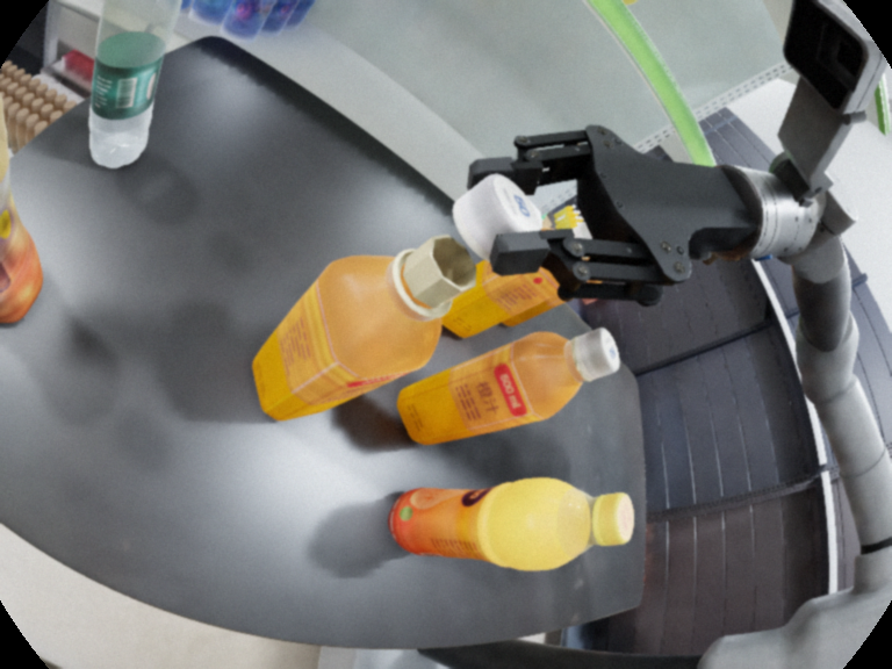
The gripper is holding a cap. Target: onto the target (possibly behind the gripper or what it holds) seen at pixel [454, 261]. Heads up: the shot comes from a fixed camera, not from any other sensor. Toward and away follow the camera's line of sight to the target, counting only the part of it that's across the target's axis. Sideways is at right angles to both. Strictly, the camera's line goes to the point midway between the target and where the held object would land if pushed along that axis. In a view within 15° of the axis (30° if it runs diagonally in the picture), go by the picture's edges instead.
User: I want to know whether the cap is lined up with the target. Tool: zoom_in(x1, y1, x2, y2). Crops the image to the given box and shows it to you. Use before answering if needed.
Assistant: zoom_in(400, 180, 550, 330)
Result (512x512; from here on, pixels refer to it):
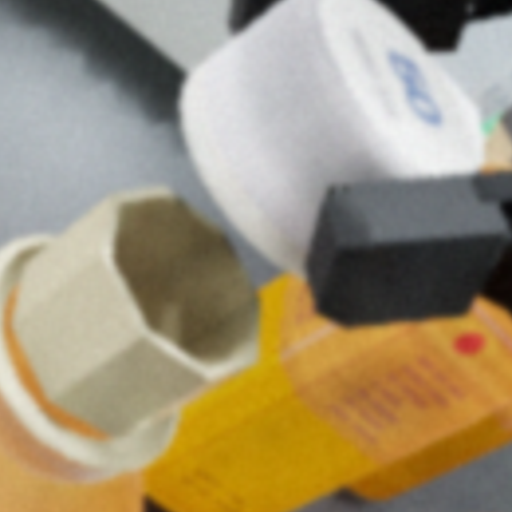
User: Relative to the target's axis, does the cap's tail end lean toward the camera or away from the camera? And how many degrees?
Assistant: 0 deg
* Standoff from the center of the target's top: 9 mm
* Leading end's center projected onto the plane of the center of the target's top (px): [223, 209]
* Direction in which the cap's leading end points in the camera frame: [-0.66, 0.35, 0.67]
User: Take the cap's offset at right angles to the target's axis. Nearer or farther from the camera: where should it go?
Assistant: nearer
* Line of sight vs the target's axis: 55 deg
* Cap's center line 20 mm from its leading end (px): [397, 86]
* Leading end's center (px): [275, 172]
